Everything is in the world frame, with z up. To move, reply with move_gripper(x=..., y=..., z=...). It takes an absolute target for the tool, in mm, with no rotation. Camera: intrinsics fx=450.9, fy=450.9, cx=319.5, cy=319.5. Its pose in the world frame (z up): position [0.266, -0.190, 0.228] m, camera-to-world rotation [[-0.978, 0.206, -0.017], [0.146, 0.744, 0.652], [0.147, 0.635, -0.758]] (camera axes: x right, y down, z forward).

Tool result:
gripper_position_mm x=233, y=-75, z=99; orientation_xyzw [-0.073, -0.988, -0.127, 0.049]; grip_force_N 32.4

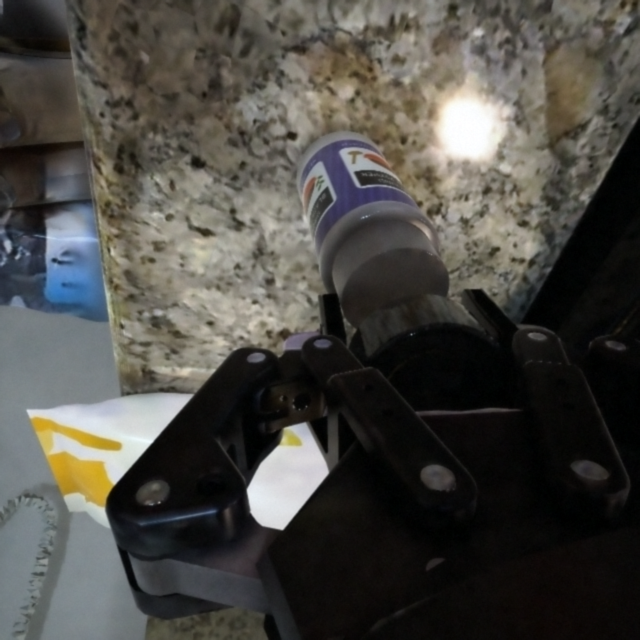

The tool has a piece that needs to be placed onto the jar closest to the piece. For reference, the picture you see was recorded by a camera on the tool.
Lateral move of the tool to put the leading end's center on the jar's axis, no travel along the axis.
move_gripper(x=232, y=-82, z=99)

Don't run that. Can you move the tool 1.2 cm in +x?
move_gripper(x=245, y=-75, z=99)
